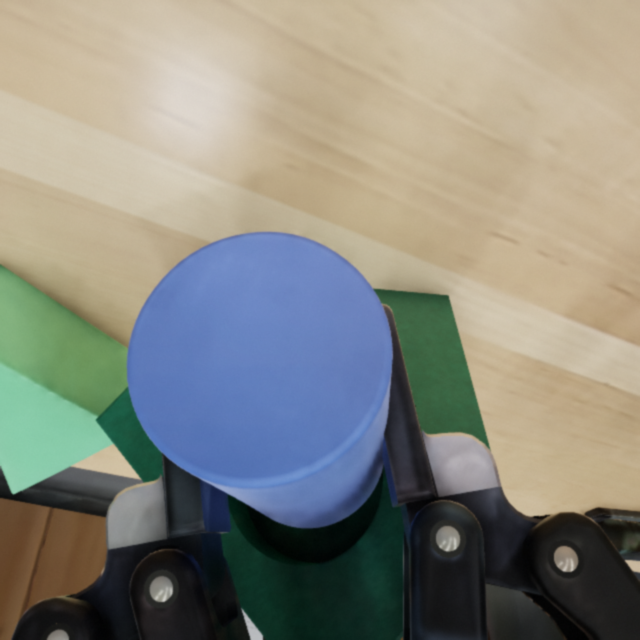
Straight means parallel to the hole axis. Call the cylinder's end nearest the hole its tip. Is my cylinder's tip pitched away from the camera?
Yes.

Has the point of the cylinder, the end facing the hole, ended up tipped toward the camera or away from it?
Away from it

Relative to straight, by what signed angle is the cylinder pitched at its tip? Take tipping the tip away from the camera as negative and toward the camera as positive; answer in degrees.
-8°

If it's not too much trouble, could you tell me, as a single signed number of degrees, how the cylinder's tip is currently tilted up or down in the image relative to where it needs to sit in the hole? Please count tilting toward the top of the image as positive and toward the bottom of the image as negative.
-8°

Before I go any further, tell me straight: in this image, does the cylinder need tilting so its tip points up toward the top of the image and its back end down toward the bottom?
Yes

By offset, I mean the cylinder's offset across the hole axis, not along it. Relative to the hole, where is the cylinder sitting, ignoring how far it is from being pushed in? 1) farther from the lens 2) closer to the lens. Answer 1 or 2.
2

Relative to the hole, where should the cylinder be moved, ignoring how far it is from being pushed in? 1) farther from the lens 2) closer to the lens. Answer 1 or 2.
1

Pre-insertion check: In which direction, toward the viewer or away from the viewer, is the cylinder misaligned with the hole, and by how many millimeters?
Toward the viewer, 1.4 mm

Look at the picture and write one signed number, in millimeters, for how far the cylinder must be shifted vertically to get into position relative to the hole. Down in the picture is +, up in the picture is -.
+7.5 mm
